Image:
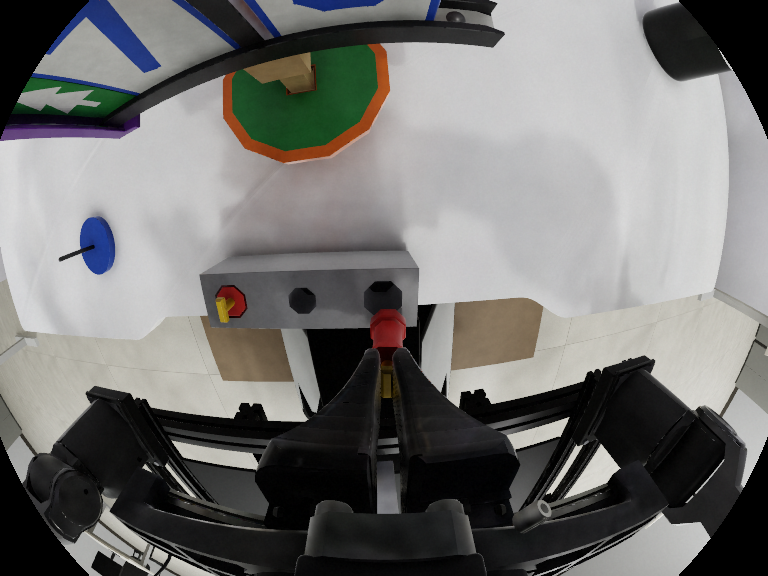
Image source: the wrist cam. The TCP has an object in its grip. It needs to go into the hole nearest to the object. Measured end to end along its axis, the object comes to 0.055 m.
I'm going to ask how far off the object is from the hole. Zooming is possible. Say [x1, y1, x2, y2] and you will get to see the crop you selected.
[320, 220, 510, 410]
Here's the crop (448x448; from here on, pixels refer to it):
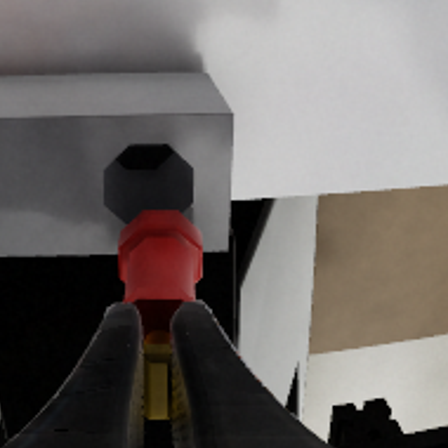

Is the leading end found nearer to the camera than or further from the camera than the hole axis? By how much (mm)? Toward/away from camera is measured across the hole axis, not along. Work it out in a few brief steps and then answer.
Leading end at (160, 244), hole at (148, 187)
Gap along the axis ≈ 5.2 mm
Pushed straight in, it lands at (159, 235)
Its miss has a component of 48.9 px further from the camera
Scale that way ≈ 3.76 px/mm
Offset = 48.9 / 3.76 = 13.0 mm
Answer: further, 13.0 mm

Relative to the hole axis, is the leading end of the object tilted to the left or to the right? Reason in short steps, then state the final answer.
Leading end at (160, 244)
50 mm back along its center line: (158, 374)
If it were straight, that would be at (181, 375)
The difference has a component of 22.1 px to the left
At about 5.77 px/mm, that's 22.1 / 5.77 = 3.8 mm
Its back end leans asin(3.8 / 50) = 4° that way, so its leading end points to the right
Answer: right

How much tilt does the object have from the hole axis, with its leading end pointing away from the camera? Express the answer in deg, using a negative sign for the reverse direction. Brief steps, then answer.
If it were straight, the object would be seen about 28° from end-on
It's seen about 27° from end-on
Its back end leans 28 - 27 = 1° nearer to the camera, so its leading end points further from the camera
Answer: +1
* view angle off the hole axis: 23 deg
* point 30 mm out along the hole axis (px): (157, 244)
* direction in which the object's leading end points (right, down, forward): [0.02, -0.34, 0.94]
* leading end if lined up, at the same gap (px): (149, 195)
